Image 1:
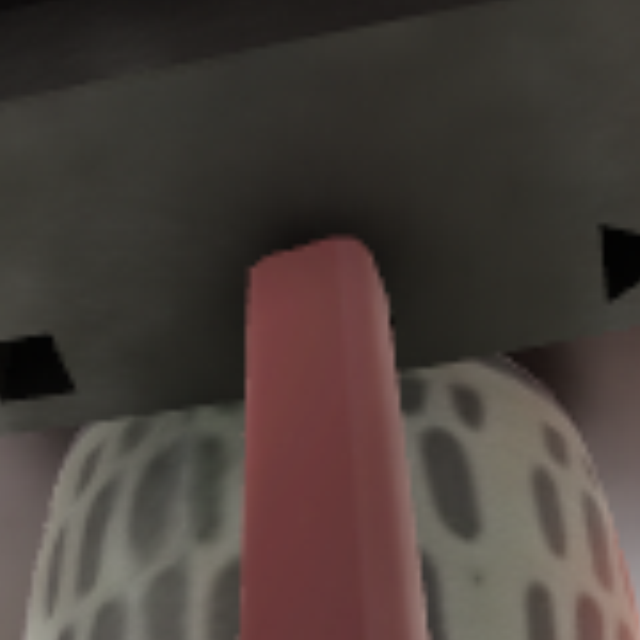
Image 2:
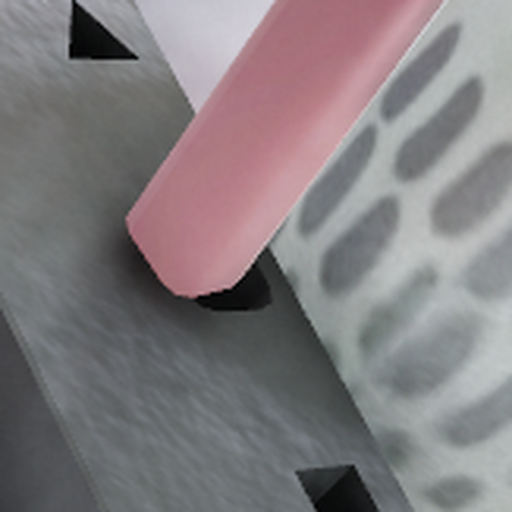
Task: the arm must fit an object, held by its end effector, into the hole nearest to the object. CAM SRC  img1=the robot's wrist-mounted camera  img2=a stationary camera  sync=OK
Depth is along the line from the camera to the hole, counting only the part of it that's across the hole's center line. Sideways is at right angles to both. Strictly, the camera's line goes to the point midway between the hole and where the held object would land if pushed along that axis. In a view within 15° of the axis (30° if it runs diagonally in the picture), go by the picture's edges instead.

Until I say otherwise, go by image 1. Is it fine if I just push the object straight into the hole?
Not yet. Swing the object's tail end 6° away from the camera, pivoting on its leading end. Turn it 6° clockwise, as seen from its tail end. Move the object 7 mm away from the camera. Then slide it straight in.
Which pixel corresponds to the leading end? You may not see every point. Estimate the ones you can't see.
(317, 291)
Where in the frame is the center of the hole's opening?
(322, 319)
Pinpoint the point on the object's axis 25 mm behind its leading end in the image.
(324, 415)
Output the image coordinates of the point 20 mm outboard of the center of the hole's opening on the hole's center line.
(329, 427)
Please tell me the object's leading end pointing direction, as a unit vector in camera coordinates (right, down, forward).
[0.00, -0.45, 0.89]
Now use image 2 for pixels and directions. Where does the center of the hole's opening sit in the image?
(212, 260)
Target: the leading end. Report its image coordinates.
(183, 248)
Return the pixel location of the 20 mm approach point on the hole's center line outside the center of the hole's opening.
(286, 176)
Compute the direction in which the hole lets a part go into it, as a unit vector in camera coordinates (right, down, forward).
[-0.49, 0.61, 0.62]
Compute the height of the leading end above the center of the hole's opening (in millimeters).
2
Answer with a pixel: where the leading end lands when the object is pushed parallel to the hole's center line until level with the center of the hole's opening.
(175, 257)
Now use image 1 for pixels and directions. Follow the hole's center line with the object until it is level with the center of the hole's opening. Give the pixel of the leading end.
(317, 280)
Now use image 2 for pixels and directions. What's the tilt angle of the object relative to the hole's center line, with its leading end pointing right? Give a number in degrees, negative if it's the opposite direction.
+4
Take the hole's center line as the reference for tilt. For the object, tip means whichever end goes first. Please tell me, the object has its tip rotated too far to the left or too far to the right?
Too far to the right.
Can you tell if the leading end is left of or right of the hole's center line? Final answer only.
Left
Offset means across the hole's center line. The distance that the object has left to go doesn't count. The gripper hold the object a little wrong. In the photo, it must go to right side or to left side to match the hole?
Right side
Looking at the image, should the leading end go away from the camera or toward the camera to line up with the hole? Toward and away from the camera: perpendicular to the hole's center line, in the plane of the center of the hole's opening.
Away
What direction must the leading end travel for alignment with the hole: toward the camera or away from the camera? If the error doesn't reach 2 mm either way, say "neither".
Away
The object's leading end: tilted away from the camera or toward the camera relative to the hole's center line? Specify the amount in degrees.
5° away
